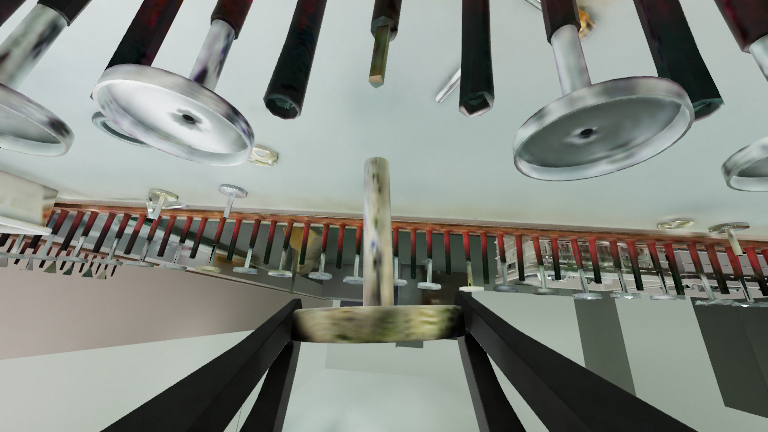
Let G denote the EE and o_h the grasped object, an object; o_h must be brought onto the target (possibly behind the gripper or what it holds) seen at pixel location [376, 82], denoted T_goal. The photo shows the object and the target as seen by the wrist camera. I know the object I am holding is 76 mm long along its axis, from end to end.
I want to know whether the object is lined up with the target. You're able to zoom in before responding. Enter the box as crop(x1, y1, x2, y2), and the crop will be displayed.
crop(300, 70, 490, 260)
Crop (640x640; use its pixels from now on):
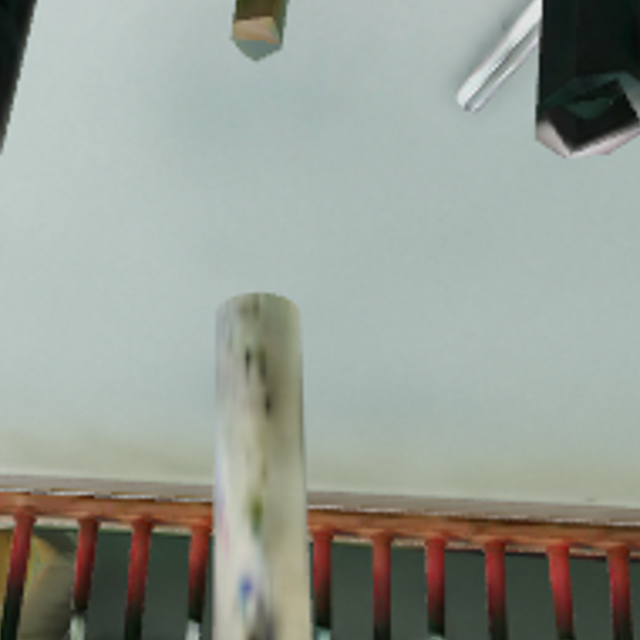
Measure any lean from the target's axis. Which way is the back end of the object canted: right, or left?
It's canted right.
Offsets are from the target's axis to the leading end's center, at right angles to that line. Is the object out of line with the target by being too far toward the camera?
No
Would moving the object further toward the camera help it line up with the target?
Yes
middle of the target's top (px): (256, 40)
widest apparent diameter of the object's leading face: 86 px
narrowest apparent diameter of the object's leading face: 46 px
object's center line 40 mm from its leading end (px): (261, 584)
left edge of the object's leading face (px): (215, 314)
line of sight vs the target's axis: 43 degrees
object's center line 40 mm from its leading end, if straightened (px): (233, 584)
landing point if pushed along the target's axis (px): (280, 70)
